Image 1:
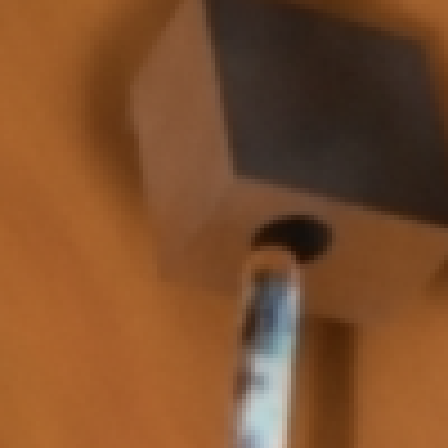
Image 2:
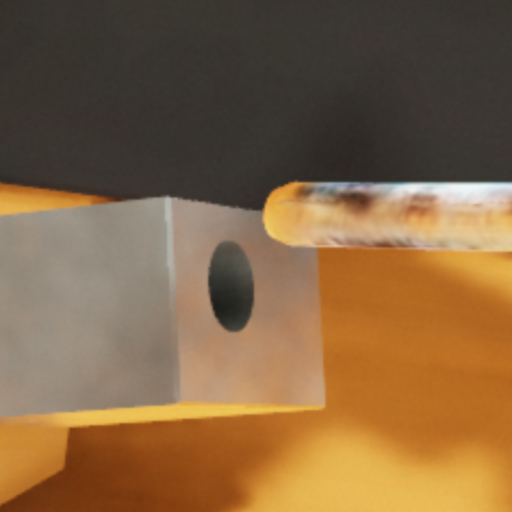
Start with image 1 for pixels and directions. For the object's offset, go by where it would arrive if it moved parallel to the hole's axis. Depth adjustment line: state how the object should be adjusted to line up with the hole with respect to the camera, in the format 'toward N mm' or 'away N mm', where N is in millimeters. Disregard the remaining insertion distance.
away 9.6 mm
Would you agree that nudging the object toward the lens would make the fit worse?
Yes
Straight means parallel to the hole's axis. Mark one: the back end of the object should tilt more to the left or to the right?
right
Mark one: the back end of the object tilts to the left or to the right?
left
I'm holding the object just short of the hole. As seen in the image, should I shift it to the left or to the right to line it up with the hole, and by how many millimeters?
To the right, 2.8 mm
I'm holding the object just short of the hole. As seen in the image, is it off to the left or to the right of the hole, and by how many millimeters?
To the left, 2.8 mm
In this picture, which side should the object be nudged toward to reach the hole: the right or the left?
It should be nudged toward the right.
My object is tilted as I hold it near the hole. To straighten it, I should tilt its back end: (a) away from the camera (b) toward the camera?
b
